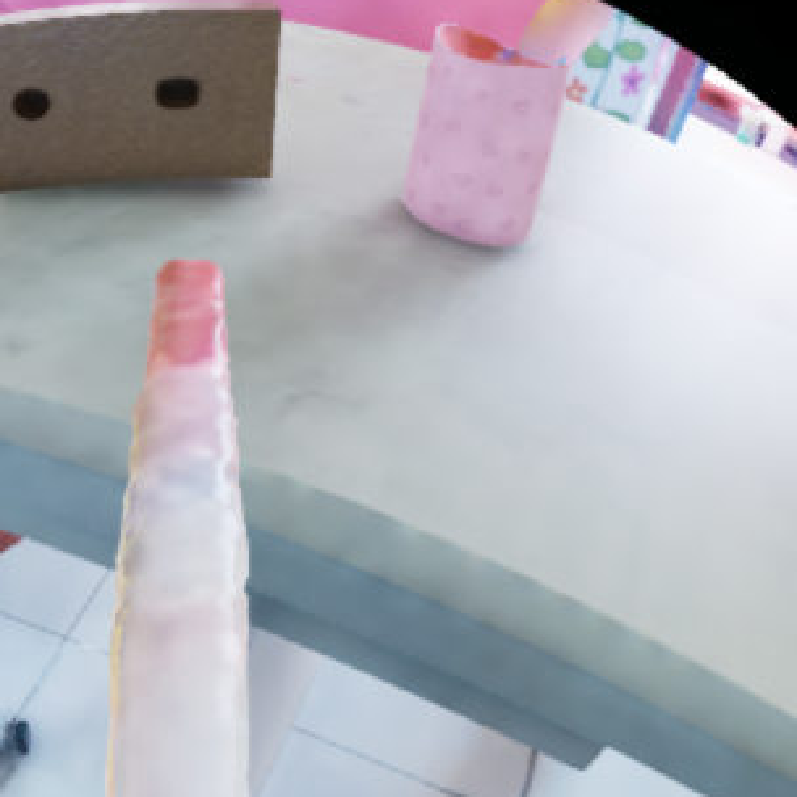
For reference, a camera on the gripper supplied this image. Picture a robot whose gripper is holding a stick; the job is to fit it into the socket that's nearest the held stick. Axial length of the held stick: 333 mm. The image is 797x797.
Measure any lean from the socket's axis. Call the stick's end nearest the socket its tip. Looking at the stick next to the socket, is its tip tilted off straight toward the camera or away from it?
Its tip is tilted off away from the camera.
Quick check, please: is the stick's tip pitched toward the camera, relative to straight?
No
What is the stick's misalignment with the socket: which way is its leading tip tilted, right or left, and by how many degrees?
Right, 2 degrees
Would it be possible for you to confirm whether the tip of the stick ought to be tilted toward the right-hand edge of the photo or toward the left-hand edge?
It ought to be tilted toward the left-hand edge.
